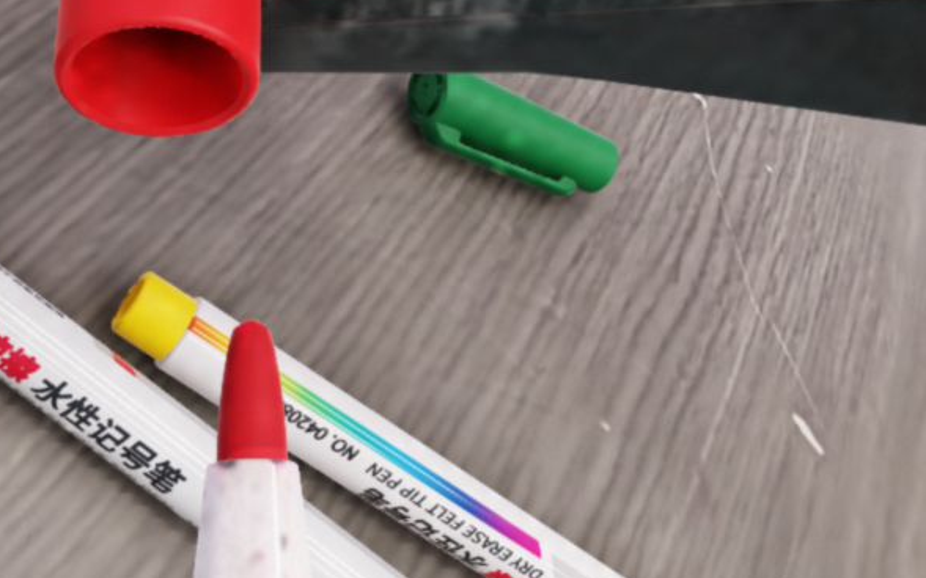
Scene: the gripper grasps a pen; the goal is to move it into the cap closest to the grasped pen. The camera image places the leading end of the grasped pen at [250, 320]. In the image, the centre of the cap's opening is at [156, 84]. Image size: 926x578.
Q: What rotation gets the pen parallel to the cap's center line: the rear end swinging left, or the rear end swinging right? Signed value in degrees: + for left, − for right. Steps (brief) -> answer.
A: Leading end at [250, 320]
10 mm back along its center line: [252, 528]
If it were straight, that would be at [250, 522]
The difference has a component of 3.7 px right
At about 21.32 px/mm, that's 3.7 / 21.32 = 0.2 mm
Its rear end leans asin(0.2 / 10) = 1° that way, so its leading end points left
Final answer: 1
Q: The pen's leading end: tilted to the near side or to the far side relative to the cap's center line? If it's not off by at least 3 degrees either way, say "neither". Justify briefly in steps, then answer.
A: If it were straight, the pen would be seen about 66° from end-on
It's seen about 77° from end-on
Its rear end leans 77 - 66 = 11° to the far side, so its leading end points to the near side
Final answer: Near side
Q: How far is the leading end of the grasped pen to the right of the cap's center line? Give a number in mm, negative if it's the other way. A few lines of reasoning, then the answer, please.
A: Leading end at [250, 320], cap at [156, 84]
Gap along the axis ≈ 11.0 mm
Pushed straight in, it lands at [250, 138]
Its miss has a component of 95.7 px right
Scale that way ≈ 18.44 px/mm
Offset = 95.7 / 18.44 = 5.2 mm
Final answer: 5.2
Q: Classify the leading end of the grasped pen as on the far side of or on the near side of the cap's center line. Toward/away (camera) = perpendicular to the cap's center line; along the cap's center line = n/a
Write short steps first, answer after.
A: Leading end at [250, 320], cap at [156, 84]
Gap along the axis ≈ 11.0 mm
Pushed straight in, it lands at [250, 138]
Its miss has a component of 51.9 px to the far side
Scale that way ≈ 10.26 px/mm
Offset = 51.9 / 10.26 = 5.1 mm
Final answer: Far side
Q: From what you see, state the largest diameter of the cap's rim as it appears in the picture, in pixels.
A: 174 px
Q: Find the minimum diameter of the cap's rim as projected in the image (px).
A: 100 px
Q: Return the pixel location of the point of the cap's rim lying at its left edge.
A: [68, 82]
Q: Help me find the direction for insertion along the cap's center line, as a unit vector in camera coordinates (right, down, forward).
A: [-0.02, -0.83, 0.56]
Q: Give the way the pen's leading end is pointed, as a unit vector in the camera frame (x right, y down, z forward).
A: [-0.02, -0.92, 0.40]
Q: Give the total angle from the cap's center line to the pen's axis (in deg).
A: 11 degrees
